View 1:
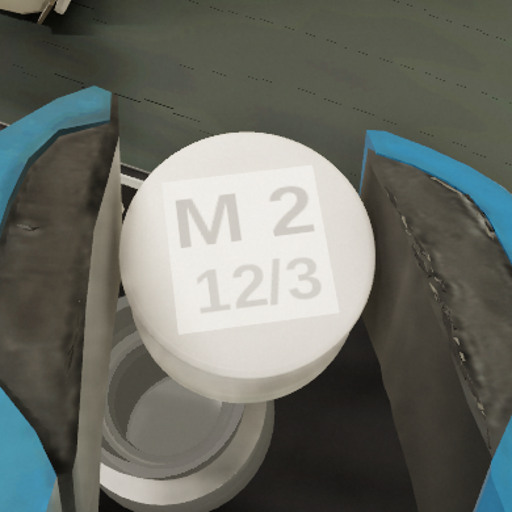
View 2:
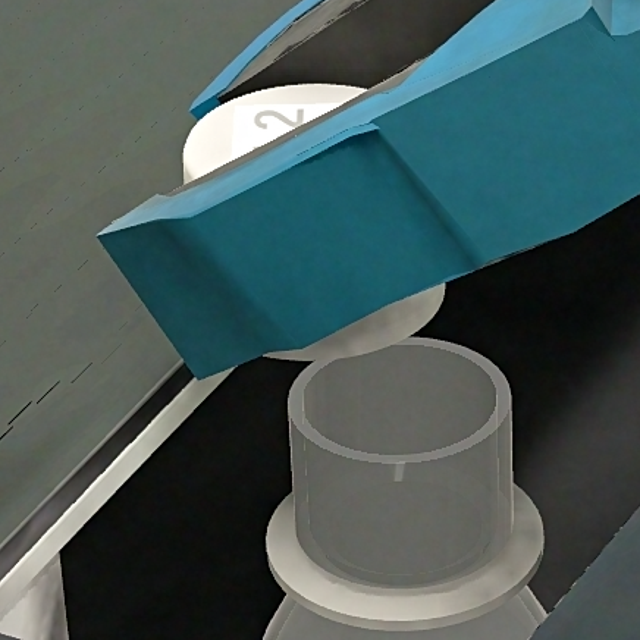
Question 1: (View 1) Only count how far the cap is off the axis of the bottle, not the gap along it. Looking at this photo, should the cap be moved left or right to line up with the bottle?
It should be moved left.
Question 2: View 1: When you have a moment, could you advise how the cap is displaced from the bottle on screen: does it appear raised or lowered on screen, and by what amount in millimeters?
Raised, 15.4 mm
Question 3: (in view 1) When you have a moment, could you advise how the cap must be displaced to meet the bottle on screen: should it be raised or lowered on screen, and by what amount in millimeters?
Lowered, 15.4 mm
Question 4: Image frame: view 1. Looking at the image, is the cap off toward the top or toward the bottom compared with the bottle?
It's off toward the top of the image.
